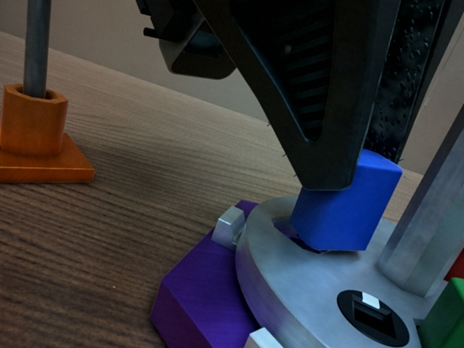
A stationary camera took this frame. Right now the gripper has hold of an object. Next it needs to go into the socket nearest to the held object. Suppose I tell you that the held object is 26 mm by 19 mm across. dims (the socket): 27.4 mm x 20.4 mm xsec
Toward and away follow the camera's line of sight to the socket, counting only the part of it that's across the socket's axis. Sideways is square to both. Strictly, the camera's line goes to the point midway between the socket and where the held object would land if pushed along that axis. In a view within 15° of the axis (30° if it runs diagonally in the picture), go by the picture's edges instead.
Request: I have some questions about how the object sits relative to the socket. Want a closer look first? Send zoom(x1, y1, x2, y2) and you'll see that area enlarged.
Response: zoom(220, 140, 400, 320)
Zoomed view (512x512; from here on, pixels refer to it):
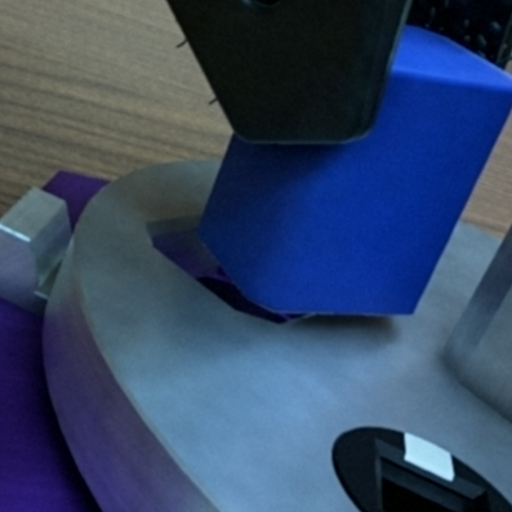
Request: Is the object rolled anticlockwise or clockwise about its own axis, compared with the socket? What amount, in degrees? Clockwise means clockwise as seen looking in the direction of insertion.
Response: Clockwise, 23 deg
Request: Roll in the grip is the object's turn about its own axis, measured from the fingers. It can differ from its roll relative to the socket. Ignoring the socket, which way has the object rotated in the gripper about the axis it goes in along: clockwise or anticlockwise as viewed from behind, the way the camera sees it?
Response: clockwise
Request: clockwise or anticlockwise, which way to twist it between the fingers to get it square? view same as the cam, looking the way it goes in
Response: anticlockwise
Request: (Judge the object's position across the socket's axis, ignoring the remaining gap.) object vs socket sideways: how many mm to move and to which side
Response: 5.9 mm, left
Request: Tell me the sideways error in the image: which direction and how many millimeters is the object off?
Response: Right, 5.9 mm
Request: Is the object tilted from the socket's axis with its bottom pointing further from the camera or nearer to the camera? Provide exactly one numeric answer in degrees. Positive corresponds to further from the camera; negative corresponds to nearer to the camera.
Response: 3
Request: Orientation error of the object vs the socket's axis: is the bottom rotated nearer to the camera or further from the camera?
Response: Further
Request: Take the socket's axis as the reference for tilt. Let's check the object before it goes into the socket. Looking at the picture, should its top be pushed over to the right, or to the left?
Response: Right
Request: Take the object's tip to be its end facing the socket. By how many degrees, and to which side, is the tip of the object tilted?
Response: 2° to the right
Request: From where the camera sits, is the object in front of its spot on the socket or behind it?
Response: in front
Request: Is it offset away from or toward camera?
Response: Toward
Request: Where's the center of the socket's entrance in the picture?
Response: [256, 260]
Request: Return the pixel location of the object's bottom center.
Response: [302, 272]
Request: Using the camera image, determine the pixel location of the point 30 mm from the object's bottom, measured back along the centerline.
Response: [393, 59]
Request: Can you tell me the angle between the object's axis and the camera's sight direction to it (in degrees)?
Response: 64 deg
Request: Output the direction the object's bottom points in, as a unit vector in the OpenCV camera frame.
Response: [-0.25, 0.90, 0.37]
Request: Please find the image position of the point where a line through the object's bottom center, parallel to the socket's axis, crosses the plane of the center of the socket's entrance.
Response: [294, 289]
